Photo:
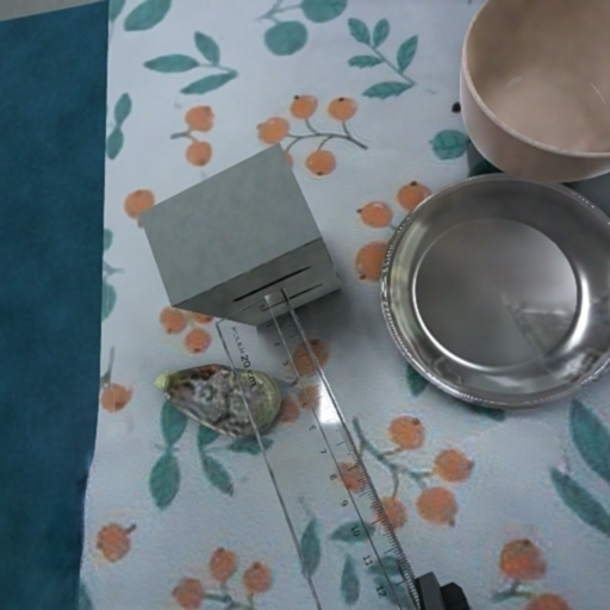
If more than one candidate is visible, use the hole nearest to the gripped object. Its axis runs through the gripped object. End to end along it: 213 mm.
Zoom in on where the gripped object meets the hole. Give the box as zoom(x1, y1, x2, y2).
zoom(50, 220, 420, 590)
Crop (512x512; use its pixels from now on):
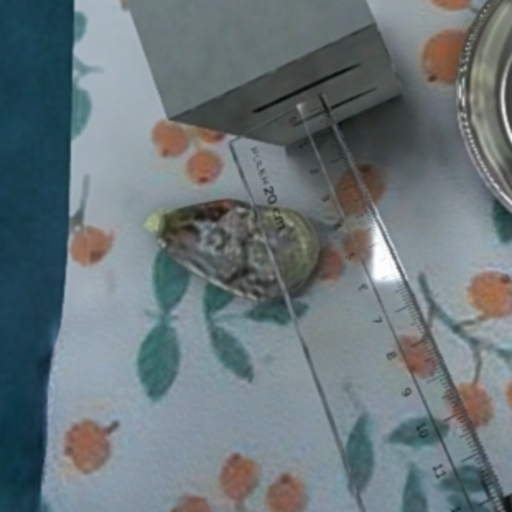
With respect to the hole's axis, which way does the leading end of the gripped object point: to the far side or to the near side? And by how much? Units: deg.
far side, 12°
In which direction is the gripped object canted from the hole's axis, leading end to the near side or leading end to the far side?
far side
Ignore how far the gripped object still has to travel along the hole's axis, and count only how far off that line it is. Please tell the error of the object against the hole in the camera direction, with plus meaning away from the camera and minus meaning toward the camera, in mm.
+3.9 mm
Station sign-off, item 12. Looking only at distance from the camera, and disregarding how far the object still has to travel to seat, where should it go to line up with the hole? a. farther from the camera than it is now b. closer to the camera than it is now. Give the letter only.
b
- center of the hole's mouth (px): (305, 88)
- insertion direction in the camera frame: [-0.39, -0.90, 0.19]
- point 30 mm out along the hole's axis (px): (338, 168)
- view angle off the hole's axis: 74°
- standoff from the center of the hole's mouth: 4.3 mm
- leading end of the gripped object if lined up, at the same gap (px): (310, 99)
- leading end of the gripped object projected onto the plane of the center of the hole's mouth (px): (269, 105)
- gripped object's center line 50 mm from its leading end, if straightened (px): (328, 254)
